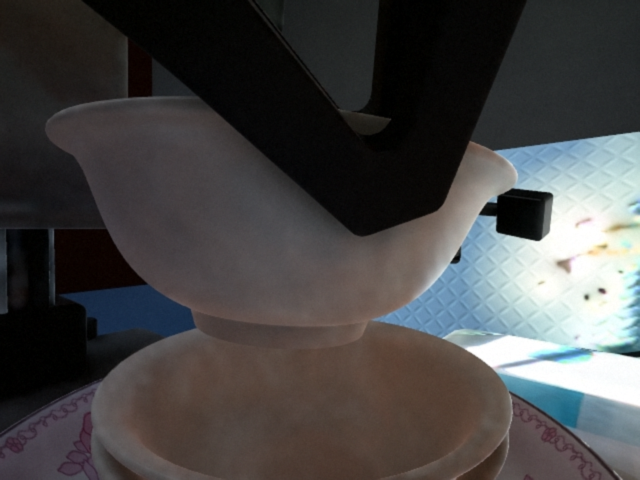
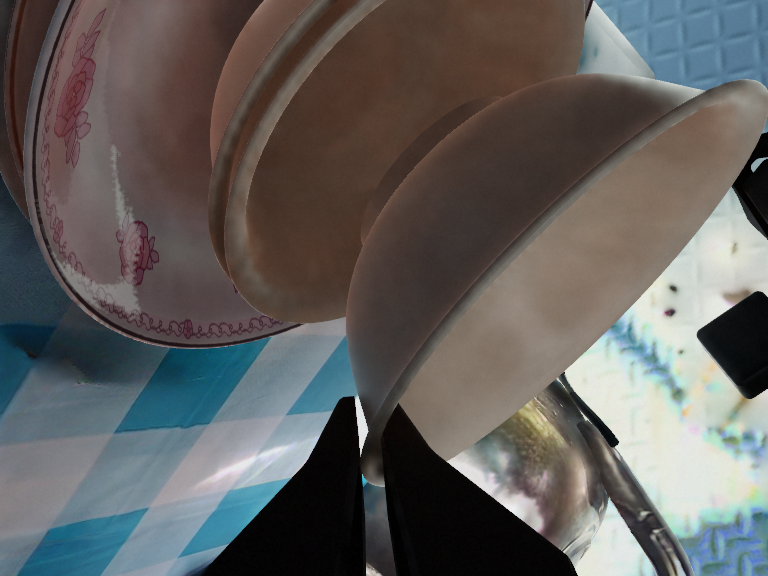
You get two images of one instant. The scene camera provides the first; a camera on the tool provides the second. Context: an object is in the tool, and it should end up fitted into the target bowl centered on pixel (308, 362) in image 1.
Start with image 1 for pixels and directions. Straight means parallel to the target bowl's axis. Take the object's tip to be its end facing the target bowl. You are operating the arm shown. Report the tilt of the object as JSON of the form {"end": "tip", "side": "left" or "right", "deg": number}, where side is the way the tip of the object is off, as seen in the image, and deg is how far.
{"end": "tip", "side": "left", "deg": 4}
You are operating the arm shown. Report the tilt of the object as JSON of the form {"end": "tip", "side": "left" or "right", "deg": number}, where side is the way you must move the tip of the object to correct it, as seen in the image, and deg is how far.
{"end": "tip", "side": "right", "deg": 4}
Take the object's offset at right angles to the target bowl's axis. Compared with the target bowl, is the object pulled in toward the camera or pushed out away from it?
Pulled in
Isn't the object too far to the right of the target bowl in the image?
No
